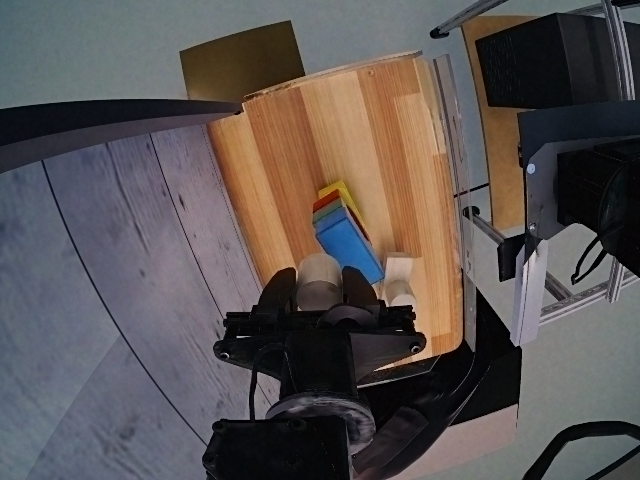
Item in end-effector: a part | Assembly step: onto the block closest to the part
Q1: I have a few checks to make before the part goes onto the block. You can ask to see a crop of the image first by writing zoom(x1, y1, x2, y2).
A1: zoom(230, 150, 470, 390)
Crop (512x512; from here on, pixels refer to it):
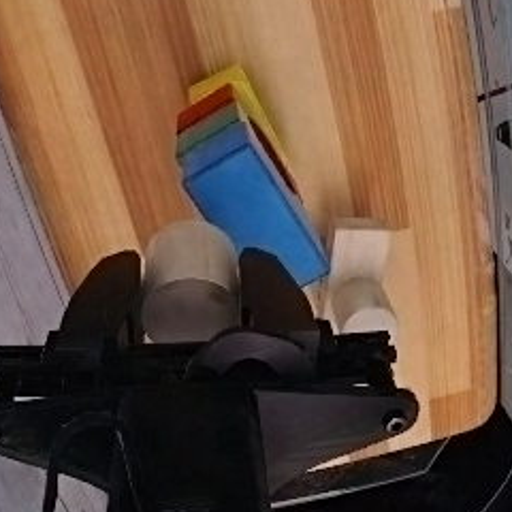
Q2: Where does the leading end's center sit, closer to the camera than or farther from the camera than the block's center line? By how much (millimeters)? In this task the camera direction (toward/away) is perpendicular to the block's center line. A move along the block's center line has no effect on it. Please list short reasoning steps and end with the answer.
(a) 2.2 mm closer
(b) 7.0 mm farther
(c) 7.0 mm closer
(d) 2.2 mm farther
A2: Leading end at (190, 257), block at (259, 230)
Gap along the axis ≈ 28.4 mm
Pushed straight on, it lands at (191, 219)
Its miss has a component of 17.8 px closer to the camera
Scale that way ≈ 2.55 px/mm
Offset = 17.8 / 2.55 = 7.0 mm
So: c
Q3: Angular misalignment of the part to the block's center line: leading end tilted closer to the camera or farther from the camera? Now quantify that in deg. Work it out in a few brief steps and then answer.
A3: Leading end at (190, 257)
30 mm back along its center line: (190, 318)
If it were straight, that would be at (189, 308)
The difference has a component of 9.7 px farther from the camera
At about 3.02 px/mm, that's 9.7 / 3.02 = 3.2 mm
Its tail end leans asin(3.2 / 30) = 6° that way, so its leading end points closer to the camera
So: closer, 6 deg
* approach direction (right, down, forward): [0.01, -0.39, 0.92]
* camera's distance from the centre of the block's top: 24.4 cm
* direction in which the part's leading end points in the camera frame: [0.00, -0.48, 0.88]
